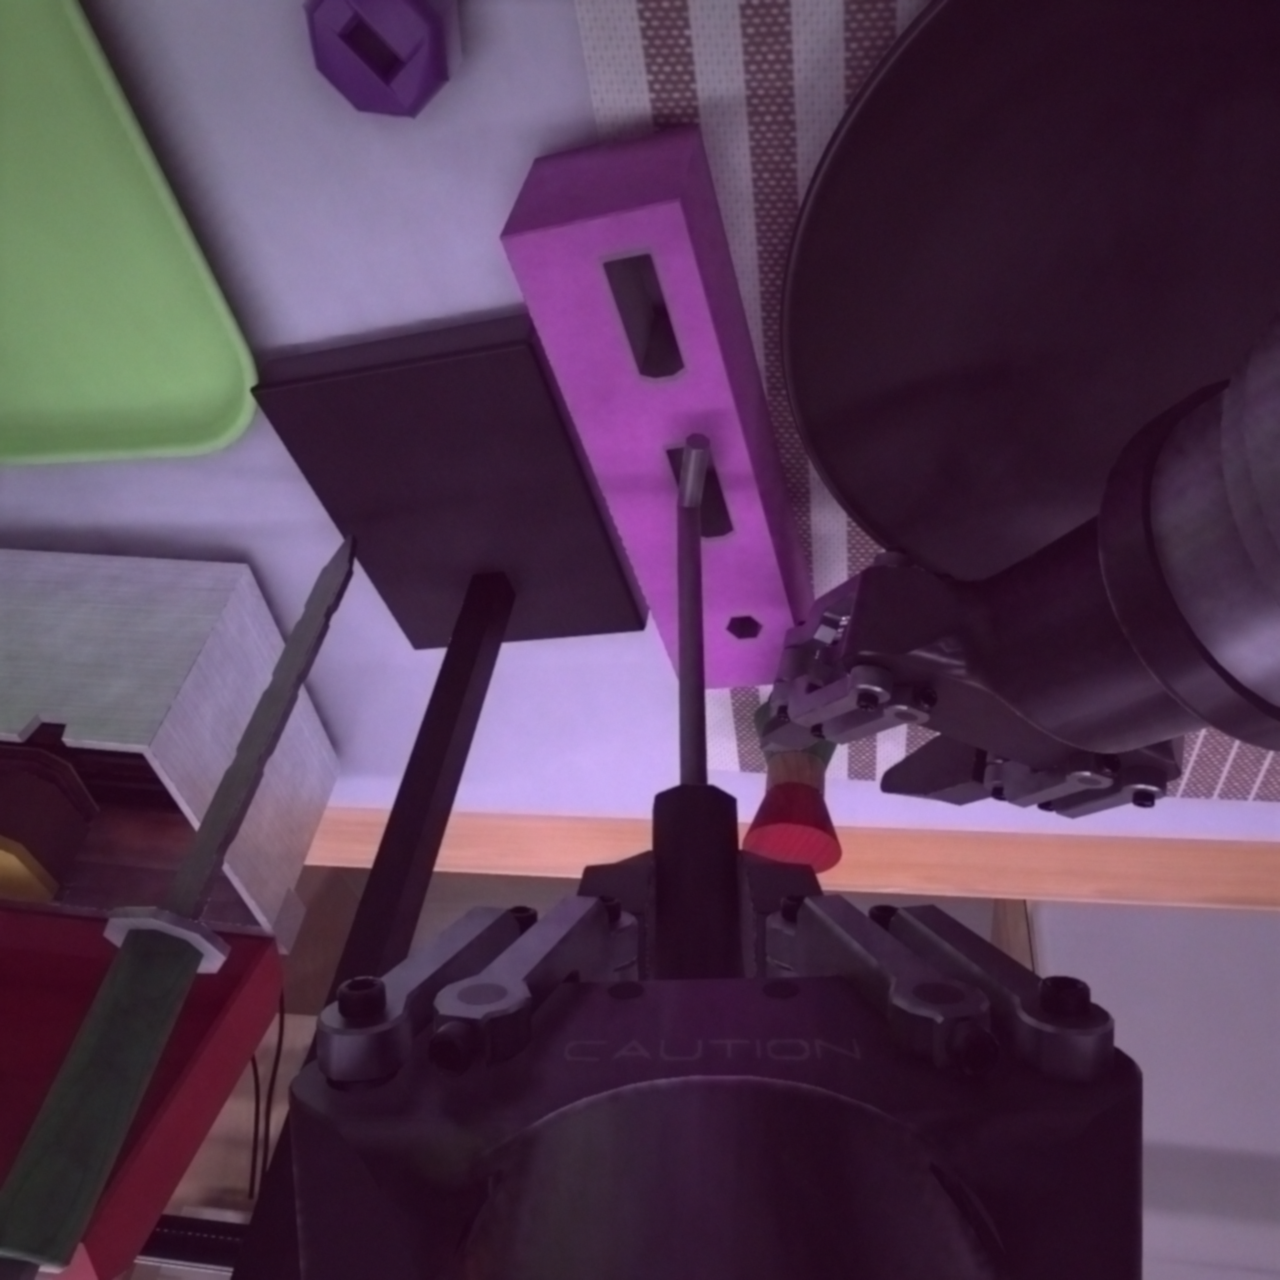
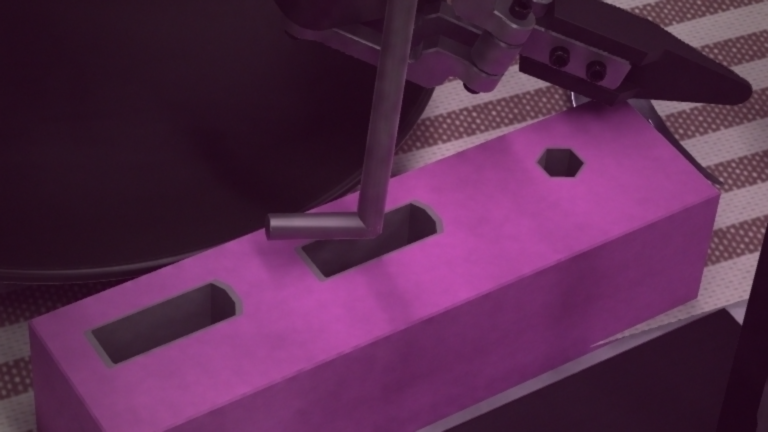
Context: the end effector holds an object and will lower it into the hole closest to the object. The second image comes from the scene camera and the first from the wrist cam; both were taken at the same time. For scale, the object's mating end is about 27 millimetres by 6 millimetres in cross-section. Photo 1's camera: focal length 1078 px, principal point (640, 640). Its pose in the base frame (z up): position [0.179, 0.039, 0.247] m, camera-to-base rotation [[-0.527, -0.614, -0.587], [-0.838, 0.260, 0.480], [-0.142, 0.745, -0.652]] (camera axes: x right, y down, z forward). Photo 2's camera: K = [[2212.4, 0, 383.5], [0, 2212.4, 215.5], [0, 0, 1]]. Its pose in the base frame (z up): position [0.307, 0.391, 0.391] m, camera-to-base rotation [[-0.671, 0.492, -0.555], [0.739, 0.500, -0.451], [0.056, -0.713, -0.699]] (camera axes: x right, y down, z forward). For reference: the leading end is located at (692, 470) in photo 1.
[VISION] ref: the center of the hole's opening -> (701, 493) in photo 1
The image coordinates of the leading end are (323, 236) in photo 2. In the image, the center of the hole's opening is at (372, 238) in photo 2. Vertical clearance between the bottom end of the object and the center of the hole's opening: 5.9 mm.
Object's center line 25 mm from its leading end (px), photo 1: (693, 543)
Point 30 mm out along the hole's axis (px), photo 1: (689, 570)
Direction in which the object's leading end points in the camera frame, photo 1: [0.01, -0.82, 0.57]
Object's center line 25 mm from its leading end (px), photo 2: (335, 147)
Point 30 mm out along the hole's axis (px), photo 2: (379, 145)
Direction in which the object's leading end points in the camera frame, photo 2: [-0.13, 0.81, 0.58]
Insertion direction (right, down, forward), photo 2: [-0.06, 0.71, 0.70]
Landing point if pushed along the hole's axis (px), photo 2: (322, 254)
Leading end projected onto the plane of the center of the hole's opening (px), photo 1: (694, 455)

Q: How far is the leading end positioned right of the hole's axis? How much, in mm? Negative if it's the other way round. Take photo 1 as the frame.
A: -3.4

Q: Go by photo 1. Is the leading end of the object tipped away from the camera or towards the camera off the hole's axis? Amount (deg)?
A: 6° towards

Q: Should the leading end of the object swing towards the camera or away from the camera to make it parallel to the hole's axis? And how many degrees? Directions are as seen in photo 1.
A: 6° away

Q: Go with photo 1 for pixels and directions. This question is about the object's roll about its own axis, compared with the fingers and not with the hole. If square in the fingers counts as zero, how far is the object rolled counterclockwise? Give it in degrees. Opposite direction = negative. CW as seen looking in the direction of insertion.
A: -6

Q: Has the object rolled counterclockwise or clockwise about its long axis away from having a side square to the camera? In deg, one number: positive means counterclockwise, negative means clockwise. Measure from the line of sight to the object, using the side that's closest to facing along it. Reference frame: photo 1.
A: -7

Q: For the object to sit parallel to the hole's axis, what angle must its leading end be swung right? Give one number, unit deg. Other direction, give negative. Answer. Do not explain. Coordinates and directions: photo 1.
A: 8

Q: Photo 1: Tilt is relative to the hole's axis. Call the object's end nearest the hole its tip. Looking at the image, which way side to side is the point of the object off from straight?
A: Left

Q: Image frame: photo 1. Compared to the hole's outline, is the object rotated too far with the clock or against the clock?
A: with

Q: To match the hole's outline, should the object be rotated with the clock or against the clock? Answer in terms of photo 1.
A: against

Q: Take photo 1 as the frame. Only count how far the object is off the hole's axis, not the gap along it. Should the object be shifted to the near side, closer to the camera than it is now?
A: No

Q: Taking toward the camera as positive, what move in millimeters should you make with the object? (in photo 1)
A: -12.6 mm

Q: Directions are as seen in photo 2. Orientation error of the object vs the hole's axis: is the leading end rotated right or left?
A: Left

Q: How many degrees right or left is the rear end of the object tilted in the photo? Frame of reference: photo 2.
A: 4° right.
